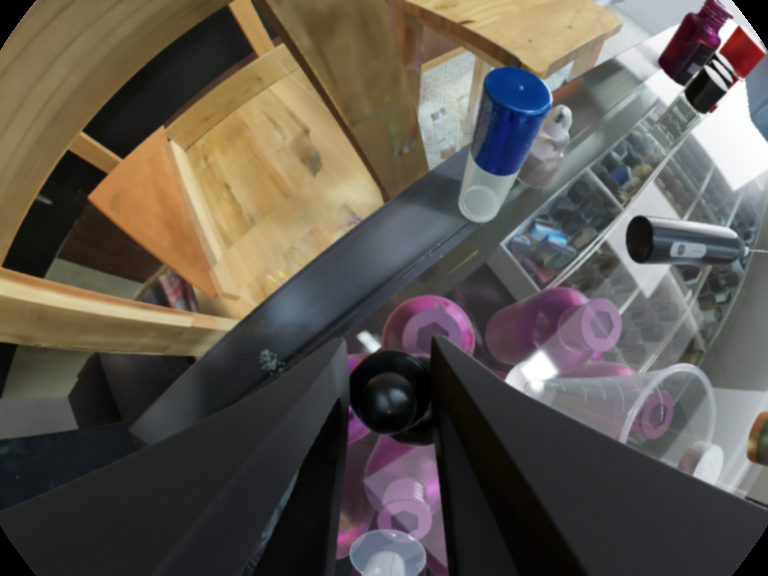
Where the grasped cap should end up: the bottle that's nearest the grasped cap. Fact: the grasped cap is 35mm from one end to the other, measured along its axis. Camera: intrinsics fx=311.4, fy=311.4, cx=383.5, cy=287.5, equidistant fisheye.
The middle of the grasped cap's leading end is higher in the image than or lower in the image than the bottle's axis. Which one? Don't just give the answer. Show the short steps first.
Leading end at (391, 386), bottle at (417, 417)
Gap along the axis ≈ 3.3 mm
Pushed straight on, it lands at (392, 384)
Its miss has a component of 32.7 px up in the image
Scale that way ≈ 3.21 px/mm
Offset = 32.7 / 3.21 = 10.2 mm
Answer: higher
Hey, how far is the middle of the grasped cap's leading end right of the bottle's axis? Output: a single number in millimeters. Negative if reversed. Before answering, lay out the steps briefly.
Leading end at (391, 386), bottle at (417, 417)
Gap along the axis ≈ 3.3 mm
Pushed straight on, it lands at (392, 384)
Its miss has a component of 25.4 px left
Scale that way ≈ 3.34 px/mm
Offset = 25.4 / 3.34 = 7.6 mm
Answer: -7.6
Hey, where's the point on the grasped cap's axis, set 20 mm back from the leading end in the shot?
(388, 398)
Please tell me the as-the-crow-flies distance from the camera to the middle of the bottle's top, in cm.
9.6 cm
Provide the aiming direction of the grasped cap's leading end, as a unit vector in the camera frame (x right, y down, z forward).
[0.05, 0.17, 0.98]
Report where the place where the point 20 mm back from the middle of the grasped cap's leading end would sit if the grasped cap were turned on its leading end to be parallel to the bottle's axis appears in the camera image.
(383, 397)
